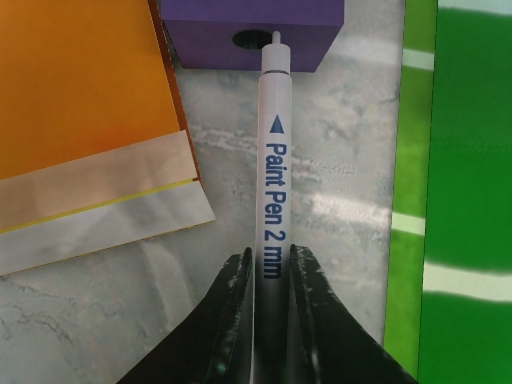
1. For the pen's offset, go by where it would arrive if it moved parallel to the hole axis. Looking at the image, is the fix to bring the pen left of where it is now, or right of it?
The fix is to bring it left.

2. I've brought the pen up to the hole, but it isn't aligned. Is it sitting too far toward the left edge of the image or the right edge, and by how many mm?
The right edge, 6.5 mm

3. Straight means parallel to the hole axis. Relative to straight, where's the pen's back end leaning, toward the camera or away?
It's leaning toward the camera.

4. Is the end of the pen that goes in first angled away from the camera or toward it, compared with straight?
away

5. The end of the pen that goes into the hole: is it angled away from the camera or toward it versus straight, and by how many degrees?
Away from the camera, 5°

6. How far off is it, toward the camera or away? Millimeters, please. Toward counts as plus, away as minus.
+8.1 mm

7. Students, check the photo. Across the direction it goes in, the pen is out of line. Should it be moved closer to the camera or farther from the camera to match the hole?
Farther

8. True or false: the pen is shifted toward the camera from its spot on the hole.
True
